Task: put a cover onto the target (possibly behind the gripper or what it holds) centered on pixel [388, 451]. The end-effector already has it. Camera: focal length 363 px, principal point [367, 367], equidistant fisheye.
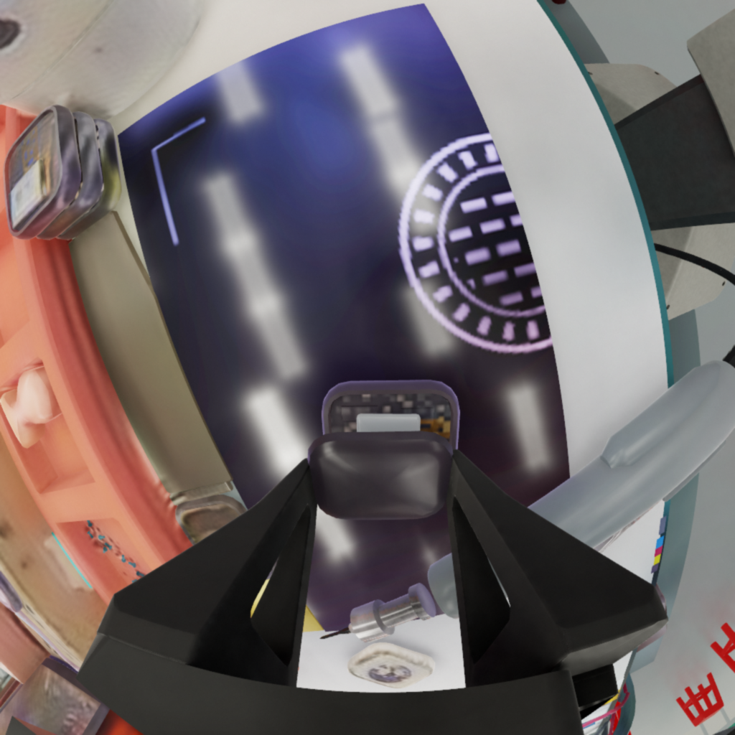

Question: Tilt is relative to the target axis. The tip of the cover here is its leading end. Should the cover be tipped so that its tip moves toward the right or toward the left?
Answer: Its tip should move toward the right.
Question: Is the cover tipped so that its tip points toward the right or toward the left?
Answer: Its tip points toward the left.
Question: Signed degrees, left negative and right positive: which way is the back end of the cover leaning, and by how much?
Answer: +2°
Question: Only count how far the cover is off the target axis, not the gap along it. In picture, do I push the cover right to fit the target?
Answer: Yes
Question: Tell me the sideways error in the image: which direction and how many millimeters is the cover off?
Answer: Left, 2 mm
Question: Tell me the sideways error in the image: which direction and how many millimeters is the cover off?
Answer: Left, 2 mm
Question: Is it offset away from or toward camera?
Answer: Away
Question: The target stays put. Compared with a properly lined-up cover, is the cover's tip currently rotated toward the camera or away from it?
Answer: The tip is rotated 13° toward the camera.
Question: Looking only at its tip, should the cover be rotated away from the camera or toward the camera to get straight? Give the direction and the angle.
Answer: Away from the camera, 13°
